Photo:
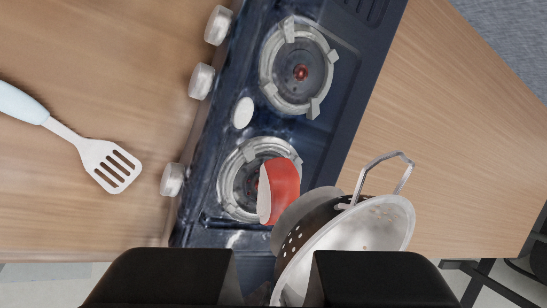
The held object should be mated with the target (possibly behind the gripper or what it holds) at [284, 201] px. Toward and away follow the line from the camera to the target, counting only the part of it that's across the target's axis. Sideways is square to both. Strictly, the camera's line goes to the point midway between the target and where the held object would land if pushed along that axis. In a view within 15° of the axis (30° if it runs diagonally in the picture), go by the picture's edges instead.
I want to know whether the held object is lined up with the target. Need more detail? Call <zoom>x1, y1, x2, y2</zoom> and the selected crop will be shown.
<zoom>220, 150, 370, 300</zoom>
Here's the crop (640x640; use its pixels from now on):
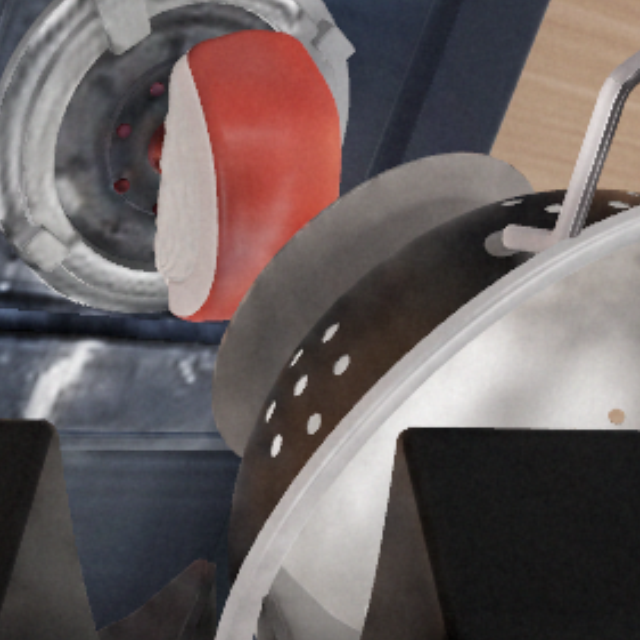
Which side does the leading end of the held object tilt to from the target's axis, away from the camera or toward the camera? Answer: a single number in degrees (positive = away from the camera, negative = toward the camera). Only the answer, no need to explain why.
-9
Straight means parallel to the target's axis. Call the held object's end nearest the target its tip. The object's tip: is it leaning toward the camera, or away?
toward
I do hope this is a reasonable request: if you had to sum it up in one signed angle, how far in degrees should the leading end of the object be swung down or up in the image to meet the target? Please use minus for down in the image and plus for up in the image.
-7°
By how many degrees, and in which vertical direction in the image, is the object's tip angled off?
7° up
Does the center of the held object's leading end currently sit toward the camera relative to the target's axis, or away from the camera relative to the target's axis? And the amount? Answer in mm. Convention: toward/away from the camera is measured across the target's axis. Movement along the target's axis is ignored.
5.6 mm toward
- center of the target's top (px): (274, 220)
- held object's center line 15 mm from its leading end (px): (443, 385)
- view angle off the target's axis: 41 degrees
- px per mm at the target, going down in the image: 5.5
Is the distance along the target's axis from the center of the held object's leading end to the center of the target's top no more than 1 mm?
no
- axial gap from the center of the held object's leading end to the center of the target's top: 40.2 mm
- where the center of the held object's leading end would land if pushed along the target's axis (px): (256, 205)
